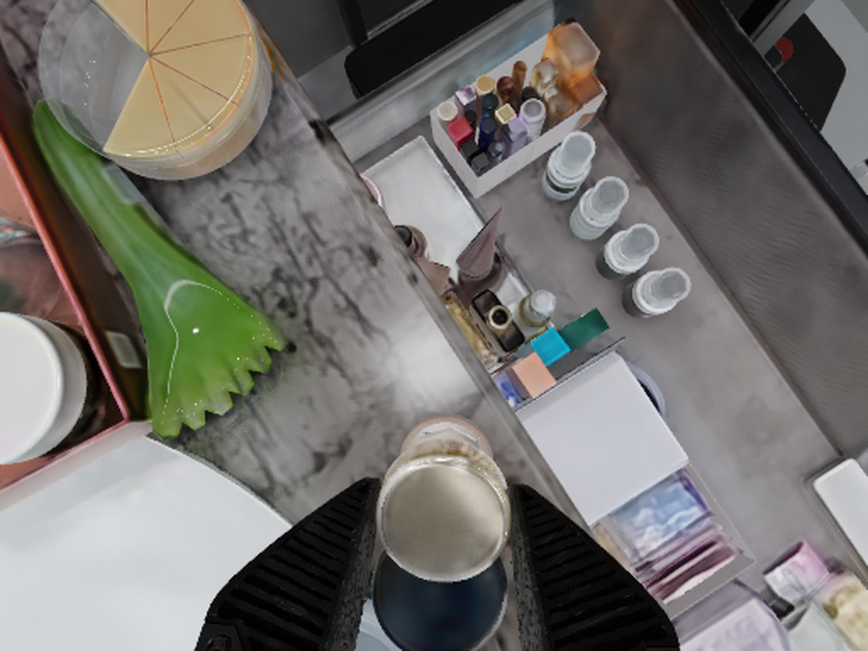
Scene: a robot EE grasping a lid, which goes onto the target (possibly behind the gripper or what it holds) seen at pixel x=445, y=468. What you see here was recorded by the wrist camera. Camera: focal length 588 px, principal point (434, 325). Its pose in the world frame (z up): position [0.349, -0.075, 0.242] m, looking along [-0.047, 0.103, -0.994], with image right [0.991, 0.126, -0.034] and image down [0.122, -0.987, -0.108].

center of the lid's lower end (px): (444, 497)
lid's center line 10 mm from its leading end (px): (443, 515)
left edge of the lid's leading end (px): (381, 497)
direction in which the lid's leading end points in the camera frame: [0.04, -0.17, 0.98]
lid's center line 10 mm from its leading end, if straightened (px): (443, 504)
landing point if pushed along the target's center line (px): (446, 473)
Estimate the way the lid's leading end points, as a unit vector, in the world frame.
[-0.03, 0.27, -0.96]
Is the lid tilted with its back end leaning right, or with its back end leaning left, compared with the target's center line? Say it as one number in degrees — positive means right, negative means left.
-1
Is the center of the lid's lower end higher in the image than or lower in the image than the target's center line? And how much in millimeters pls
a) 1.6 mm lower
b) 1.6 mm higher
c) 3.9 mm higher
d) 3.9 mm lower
a
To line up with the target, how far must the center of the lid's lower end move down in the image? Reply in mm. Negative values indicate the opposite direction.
-1.6
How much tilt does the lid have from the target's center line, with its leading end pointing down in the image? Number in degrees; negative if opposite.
-16
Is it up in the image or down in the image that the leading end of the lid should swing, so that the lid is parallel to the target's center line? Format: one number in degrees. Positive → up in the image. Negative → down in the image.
-16
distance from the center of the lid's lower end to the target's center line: 1.6 mm
